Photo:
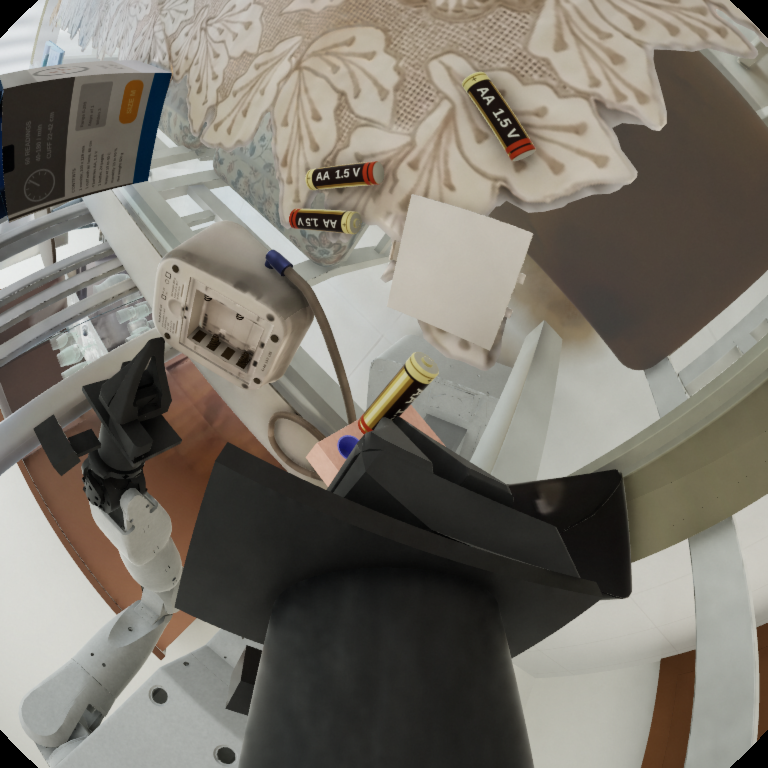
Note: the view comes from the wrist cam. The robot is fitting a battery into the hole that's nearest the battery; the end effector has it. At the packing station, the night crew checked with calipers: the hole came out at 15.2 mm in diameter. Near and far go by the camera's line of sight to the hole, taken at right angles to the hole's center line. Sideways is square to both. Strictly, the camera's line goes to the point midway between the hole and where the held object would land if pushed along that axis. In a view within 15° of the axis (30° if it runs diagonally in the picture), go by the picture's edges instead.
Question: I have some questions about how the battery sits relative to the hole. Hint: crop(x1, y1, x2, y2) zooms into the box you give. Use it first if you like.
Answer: crop(270, 360, 440, 530)
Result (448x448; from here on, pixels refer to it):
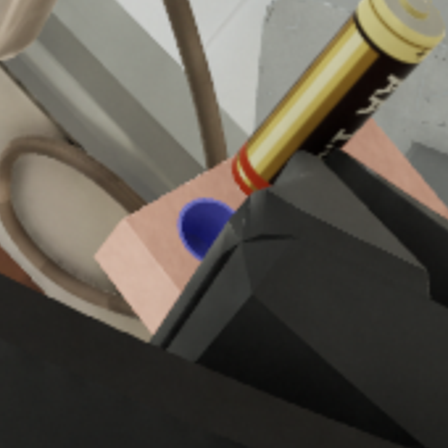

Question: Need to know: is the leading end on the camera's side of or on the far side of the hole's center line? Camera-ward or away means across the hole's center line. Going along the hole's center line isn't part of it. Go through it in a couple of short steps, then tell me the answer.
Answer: Leading end at [261, 180], hole at [213, 232]
Gap along the axis ≈ 29.9 mm
Pushed straight in, it lands at [197, 248]
Its miss has a component of 23.0 px towards the camera
Scale that way ≈ 3.64 px/mm
Offset = 23.0 / 3.64 = 6.3 mm
So: Camera's side

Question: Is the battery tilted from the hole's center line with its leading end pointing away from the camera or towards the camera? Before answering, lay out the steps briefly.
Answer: If it were straight, the battery would be seen about 42° from end-on
It's seen about 50° from end-on
Its back end leans 50 - 42 = 8° away from the camera, so its leading end points towards the camera
So: Towards

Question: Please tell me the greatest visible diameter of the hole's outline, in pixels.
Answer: 70 px

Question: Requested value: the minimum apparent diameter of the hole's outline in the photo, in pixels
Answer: 54 px

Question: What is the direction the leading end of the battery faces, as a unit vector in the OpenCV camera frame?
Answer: [-0.53, 0.65, 0.55]
